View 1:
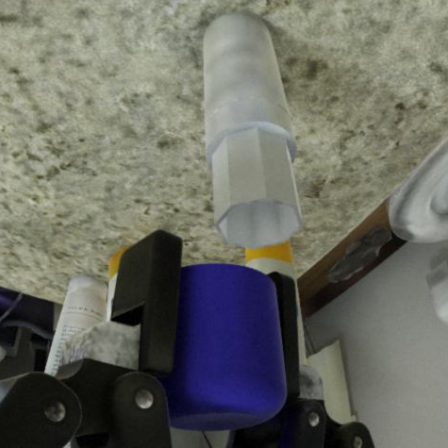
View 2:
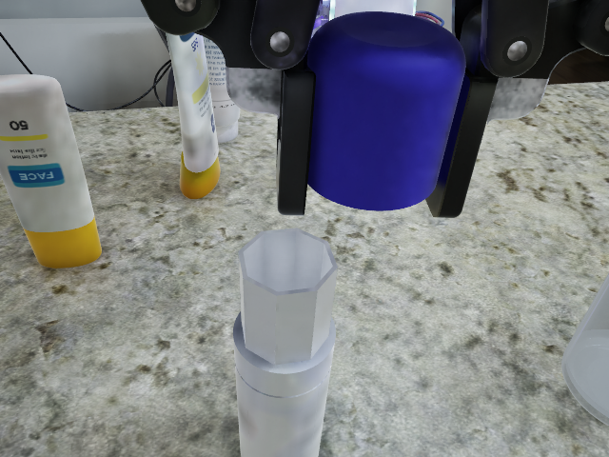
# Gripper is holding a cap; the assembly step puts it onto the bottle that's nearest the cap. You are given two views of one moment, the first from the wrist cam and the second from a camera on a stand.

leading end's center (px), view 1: [210, 296]
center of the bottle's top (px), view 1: [259, 225]
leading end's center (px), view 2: [368, 168]
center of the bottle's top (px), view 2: [287, 258]
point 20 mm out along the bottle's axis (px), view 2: [289, 205]
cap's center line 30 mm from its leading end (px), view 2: [385, 56]
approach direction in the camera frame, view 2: [-0.06, 0.78, 0.63]
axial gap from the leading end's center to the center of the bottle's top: 32 mm
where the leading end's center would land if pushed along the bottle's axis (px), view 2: [353, 257]
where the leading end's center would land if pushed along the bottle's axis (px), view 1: [209, 206]

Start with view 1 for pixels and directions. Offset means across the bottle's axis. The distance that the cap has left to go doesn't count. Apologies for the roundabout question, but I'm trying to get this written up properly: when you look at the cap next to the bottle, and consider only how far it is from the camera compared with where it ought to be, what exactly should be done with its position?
Move it farther from the camera

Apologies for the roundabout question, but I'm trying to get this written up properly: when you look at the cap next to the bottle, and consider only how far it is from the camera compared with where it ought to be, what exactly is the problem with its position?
It's too close to the camera

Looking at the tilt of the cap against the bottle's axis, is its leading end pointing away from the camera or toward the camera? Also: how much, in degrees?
away, 1°
